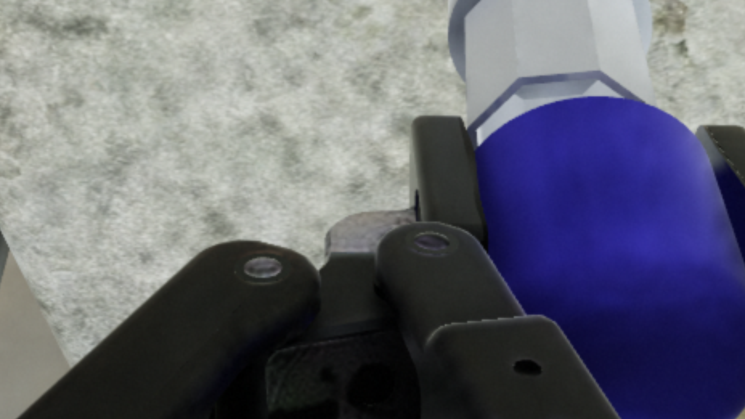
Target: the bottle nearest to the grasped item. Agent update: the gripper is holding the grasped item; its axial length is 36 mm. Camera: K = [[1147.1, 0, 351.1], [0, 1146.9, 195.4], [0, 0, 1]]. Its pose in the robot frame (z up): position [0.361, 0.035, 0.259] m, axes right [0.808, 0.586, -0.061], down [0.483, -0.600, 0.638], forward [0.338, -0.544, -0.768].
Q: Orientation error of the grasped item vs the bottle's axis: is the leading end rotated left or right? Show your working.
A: Leading end at (582, 201)
30 mm back along its center line: (615, 360)
If it were straight, that would be at (605, 360)
The difference has a component of 10.0 px right
At about 8.44 px/mm, that's 10.0 / 8.44 = 1.2 mm
Its back end leans asin(1.2 / 30) = 2° that way, so its leading end points left
Final answer: left
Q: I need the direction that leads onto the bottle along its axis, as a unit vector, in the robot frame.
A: [0.00, 0.00, -1.00]
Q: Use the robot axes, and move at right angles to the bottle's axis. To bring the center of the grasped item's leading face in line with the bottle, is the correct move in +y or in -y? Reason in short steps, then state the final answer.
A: Move right ≈ -1.8 mm, along [0.66, 0.75, 0.00]
Move away from the camera ≈ 2.5 mm, along [0.75, -0.66, 0.00]
y: -1.8 × 0.75 + 2.5 × -0.66 = -3.0 mm
Final answer: -y
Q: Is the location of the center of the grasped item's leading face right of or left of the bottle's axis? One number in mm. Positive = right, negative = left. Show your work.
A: Leading end at (582, 201), bottle at (562, 151)
Gap along the axis ≈ 15.4 mm
Pushed straight on, it lands at (572, 136)
Its miss has a component of 12.4 px right
Scale that way ≈ 6.69 px/mm
Offset = 12.4 / 6.69 = 1.9 mm
Final answer: 1.9
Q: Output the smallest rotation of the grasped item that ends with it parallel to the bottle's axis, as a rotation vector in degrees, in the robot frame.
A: [1, -2, 0]
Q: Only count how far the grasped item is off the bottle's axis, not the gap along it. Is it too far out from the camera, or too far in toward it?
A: Too far in toward the camera, 2.5 mm.
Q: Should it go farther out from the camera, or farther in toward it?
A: Farther out from the camera, 2.5 mm.
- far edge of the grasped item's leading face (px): (594, 291)
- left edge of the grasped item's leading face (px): (455, 221)
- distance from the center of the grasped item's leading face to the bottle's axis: 3.1 mm
